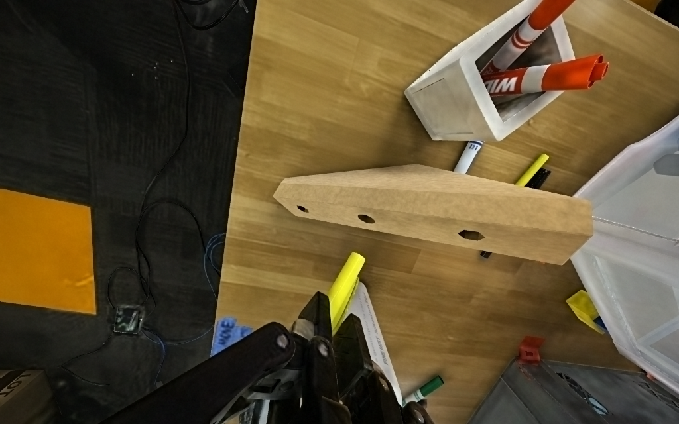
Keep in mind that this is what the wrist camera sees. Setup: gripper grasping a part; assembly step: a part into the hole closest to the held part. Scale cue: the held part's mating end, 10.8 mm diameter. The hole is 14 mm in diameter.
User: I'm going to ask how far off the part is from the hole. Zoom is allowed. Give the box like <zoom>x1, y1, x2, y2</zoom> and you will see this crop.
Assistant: <zoom>300, 180, 440, 320</zoom>
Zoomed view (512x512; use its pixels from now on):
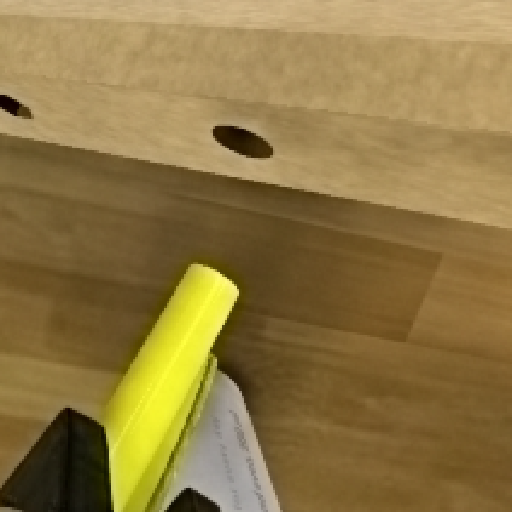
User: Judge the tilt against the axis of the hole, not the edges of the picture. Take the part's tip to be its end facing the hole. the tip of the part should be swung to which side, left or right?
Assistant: left
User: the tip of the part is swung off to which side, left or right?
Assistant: right
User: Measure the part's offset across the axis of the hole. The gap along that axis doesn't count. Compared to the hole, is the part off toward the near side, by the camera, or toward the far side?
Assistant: Toward the near side, 6.2 mm.
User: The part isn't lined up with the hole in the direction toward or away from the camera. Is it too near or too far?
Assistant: Too near
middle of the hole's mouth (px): (242, 142)
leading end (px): (214, 279)
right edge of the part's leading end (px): (239, 293)
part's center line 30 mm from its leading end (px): (134, 424)
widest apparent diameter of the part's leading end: 57 px
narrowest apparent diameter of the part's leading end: 16 px
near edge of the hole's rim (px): (246, 130)
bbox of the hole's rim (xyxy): [211, 125, 273, 158]
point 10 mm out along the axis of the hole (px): (226, 183)
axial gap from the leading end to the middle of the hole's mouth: 31.0 mm
